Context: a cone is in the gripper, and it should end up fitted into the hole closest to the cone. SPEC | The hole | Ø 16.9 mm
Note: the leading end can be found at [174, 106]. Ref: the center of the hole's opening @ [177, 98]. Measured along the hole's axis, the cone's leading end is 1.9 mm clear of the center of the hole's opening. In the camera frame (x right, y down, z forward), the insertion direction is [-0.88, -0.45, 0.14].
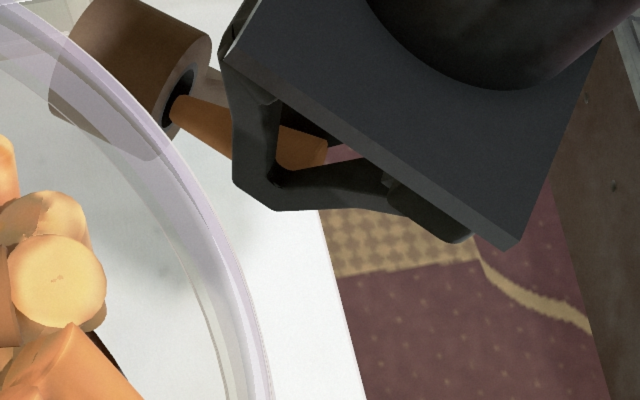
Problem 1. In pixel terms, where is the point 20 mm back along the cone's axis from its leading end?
[243, 139]
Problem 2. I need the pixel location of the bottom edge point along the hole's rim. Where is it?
[163, 128]
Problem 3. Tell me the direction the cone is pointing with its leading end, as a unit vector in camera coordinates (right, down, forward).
[-0.89, -0.42, 0.17]
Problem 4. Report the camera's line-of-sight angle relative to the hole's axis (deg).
75
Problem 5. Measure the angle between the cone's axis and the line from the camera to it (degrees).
74
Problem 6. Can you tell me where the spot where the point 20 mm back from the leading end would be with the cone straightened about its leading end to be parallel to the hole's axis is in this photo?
[243, 140]
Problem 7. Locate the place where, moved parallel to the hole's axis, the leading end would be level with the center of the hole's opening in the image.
[167, 103]
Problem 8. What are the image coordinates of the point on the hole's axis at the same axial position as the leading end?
[184, 101]
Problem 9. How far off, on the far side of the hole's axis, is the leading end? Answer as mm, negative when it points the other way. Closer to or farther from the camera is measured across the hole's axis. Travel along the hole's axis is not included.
-7.0
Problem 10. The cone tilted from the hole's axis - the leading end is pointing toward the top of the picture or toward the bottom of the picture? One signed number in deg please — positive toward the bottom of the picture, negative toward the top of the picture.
+1
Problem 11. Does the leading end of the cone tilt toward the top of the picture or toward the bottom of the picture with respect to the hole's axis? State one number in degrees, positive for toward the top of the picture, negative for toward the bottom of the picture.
-1
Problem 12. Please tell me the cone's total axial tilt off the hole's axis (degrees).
2
